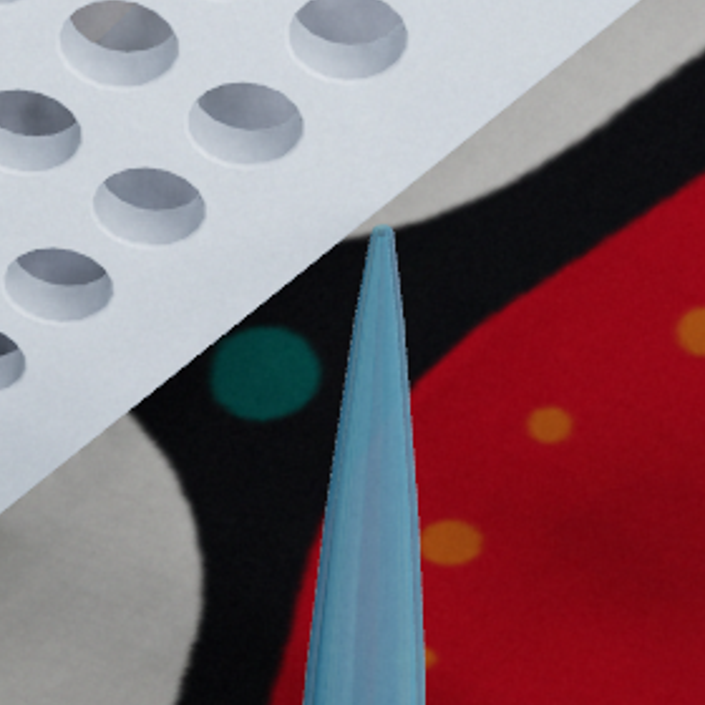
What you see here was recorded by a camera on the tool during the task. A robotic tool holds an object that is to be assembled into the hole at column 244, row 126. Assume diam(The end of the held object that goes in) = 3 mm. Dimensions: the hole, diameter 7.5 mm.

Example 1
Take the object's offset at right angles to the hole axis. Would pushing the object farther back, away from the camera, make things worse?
Yes

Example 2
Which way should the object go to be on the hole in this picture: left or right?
left

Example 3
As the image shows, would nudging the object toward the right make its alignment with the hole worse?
Yes

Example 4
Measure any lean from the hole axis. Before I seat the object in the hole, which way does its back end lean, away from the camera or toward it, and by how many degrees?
Toward the camera, by 6 degrees.
